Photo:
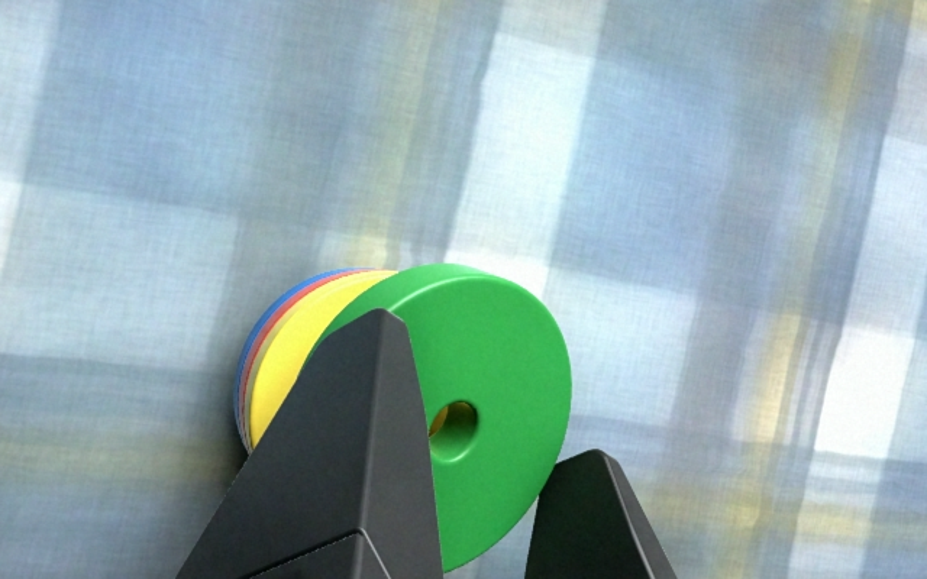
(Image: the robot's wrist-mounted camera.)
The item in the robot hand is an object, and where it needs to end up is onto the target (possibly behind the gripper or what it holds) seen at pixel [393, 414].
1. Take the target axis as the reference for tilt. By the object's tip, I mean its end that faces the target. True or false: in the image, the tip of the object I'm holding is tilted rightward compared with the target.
False

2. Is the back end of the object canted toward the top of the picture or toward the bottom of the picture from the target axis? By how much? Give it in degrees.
down, 11.2 degrees

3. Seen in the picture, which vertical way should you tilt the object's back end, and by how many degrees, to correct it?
Up, 11.2°

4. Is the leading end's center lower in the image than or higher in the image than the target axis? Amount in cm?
higher, 0.2 cm

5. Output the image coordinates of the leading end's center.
[422, 412]

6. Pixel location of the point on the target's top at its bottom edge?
[394, 554]

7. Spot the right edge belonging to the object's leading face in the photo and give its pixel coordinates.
[538, 387]

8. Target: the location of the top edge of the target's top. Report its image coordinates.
[393, 271]

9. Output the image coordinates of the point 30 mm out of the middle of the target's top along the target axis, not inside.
[458, 459]

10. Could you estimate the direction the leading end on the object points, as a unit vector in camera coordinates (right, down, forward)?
[-0.59, -0.24, 0.77]

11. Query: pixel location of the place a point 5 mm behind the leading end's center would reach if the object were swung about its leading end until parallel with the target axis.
[432, 418]

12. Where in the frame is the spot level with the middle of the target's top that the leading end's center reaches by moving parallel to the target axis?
[399, 397]

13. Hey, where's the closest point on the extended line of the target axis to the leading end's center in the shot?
[416, 430]
